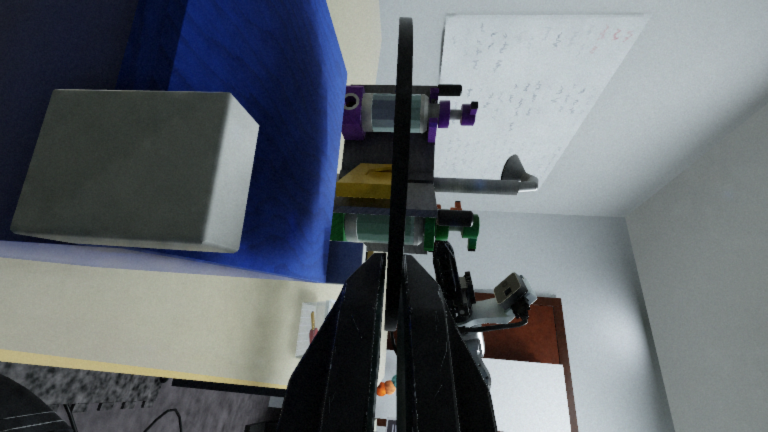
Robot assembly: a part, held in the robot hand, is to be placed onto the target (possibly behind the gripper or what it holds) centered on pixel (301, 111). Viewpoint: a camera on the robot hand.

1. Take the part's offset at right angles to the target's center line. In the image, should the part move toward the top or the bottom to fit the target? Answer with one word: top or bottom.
top

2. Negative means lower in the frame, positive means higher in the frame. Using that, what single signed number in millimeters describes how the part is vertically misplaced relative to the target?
-24.0 mm

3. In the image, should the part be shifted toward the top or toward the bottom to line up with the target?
Toward the top

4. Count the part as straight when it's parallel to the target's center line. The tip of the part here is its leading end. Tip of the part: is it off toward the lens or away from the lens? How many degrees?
Toward the lens, 4°
